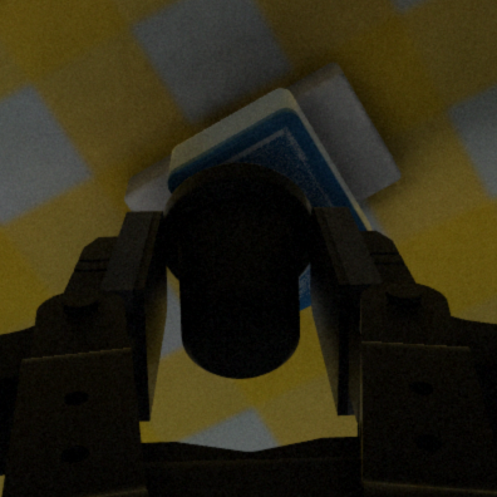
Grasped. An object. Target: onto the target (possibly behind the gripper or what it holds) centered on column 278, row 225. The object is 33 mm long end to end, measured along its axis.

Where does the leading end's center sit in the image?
(237, 223)

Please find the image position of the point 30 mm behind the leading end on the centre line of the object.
(241, 329)

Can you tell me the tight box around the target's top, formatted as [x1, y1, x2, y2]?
[160, 106, 389, 331]

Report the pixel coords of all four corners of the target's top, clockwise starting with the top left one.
(160, 181), (292, 106), (389, 266), (265, 331)

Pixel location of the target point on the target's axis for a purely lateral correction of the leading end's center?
(279, 235)

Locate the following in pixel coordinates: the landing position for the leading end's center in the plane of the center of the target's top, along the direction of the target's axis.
(237, 213)

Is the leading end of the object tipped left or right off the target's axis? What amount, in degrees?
right, 1.3°

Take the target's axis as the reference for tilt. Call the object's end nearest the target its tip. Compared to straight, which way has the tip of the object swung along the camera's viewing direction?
Toward the camera

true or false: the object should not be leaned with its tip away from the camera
false

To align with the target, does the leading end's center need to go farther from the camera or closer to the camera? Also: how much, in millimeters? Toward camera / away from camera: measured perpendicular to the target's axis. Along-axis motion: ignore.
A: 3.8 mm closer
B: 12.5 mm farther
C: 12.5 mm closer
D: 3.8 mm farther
D

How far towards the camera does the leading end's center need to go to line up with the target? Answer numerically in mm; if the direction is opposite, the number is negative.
-3.8
